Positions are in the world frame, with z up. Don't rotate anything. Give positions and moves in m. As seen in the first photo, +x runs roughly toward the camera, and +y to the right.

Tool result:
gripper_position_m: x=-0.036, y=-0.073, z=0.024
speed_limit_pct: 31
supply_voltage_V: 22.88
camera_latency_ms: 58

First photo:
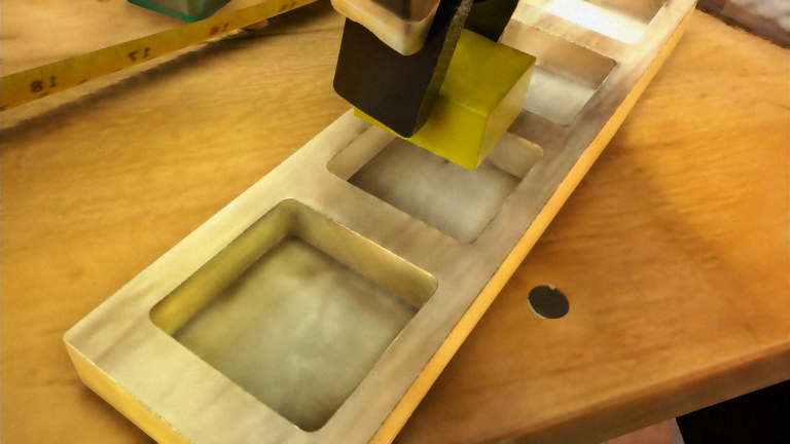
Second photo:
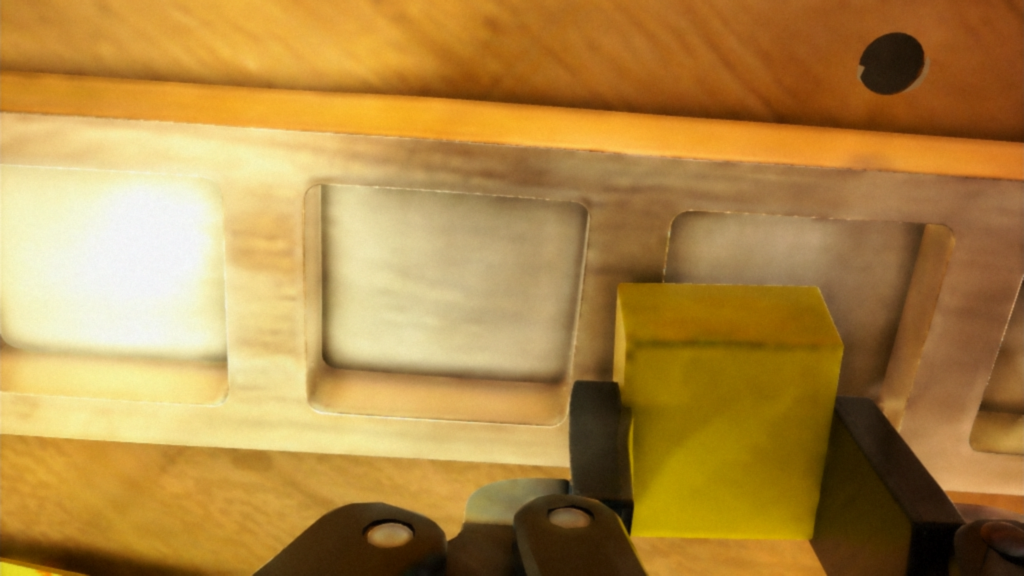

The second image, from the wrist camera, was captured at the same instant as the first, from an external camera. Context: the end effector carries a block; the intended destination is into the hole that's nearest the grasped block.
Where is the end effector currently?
x=-0.036, y=-0.073, z=0.024
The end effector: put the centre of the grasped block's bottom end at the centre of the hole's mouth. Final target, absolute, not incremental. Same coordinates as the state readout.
x=-0.023, y=-0.073, z=0.021
